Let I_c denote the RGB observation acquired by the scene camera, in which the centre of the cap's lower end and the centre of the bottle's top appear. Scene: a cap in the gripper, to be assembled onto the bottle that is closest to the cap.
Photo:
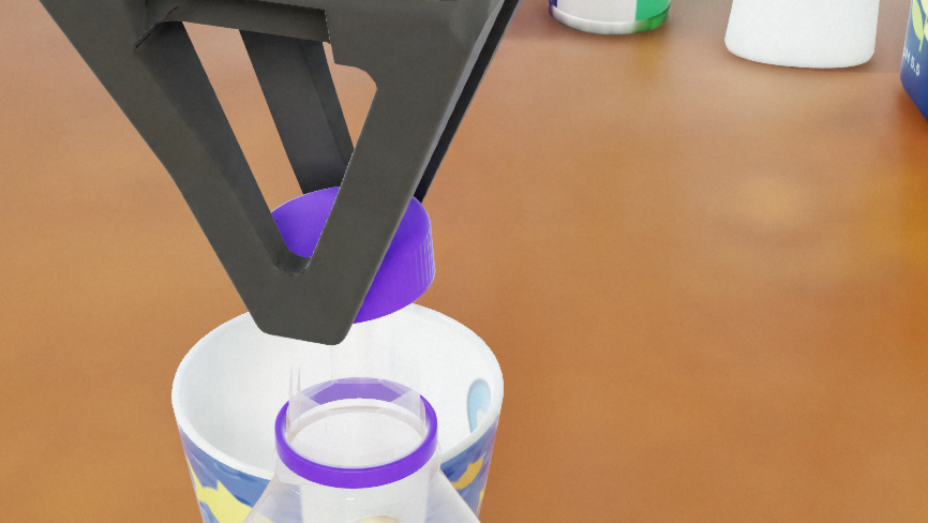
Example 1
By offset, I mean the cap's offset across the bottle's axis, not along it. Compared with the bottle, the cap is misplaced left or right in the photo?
Left
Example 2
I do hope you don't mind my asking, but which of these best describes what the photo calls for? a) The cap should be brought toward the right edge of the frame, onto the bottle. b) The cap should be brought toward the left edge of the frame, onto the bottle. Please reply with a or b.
a
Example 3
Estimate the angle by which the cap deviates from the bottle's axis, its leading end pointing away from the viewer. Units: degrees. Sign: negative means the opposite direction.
-2
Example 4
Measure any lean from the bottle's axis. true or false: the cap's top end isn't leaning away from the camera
false
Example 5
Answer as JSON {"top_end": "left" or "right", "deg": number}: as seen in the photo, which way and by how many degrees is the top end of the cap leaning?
{"top_end": "left", "deg": 7}
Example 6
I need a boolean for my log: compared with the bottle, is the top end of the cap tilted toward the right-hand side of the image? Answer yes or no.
no
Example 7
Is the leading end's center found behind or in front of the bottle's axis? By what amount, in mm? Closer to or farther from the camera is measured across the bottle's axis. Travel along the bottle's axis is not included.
In front, 0.2 mm
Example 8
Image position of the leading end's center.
(349, 280)
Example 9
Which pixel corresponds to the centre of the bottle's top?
(355, 376)
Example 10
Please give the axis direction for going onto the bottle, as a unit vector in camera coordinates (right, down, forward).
[-0.01, 0.86, 0.51]
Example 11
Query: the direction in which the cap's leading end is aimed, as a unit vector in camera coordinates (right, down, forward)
[0.12, 0.87, 0.48]
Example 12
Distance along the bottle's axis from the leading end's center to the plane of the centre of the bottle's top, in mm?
19.8 mm
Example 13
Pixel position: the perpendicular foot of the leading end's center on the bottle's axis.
(353, 280)
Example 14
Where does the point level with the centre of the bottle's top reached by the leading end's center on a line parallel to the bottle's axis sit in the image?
(351, 377)
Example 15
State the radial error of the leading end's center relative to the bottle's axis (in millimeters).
0.7 mm
